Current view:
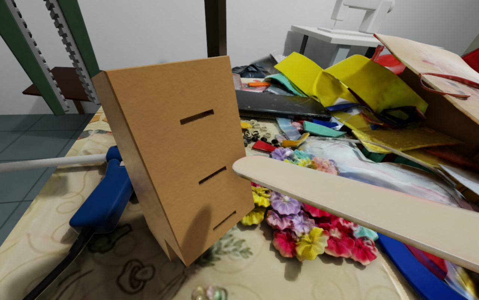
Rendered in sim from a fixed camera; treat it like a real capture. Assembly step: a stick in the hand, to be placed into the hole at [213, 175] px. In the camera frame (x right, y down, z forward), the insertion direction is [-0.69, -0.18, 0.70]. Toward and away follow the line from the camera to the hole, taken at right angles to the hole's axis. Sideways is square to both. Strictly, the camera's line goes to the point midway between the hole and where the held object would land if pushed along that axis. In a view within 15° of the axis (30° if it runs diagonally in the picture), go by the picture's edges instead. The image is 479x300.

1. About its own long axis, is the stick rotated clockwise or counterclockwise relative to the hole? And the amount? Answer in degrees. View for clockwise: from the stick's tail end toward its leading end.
clockwise, 1 degree
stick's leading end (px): (238, 161)
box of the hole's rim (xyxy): [198, 165, 226, 186]
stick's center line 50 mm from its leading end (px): (401, 214)
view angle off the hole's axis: 41 degrees
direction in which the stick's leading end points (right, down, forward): [-0.69, -0.18, 0.70]

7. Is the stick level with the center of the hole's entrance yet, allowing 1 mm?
no
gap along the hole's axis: 12 mm
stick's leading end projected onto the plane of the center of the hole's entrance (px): (219, 154)
